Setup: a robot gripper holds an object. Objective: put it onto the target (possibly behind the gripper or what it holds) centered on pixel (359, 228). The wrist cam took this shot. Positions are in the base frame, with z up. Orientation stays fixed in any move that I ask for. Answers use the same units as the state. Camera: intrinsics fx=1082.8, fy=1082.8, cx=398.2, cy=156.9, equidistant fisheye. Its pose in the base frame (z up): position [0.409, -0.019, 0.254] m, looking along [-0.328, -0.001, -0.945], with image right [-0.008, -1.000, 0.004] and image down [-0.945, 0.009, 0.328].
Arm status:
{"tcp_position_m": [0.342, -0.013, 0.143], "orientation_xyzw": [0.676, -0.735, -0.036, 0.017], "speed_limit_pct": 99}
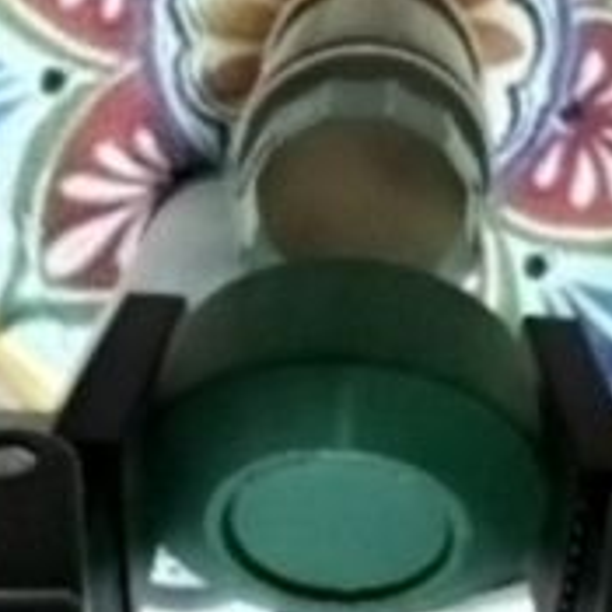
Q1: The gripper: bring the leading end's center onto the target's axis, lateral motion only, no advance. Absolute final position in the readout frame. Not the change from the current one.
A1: [0.347, -0.013, 0.143]
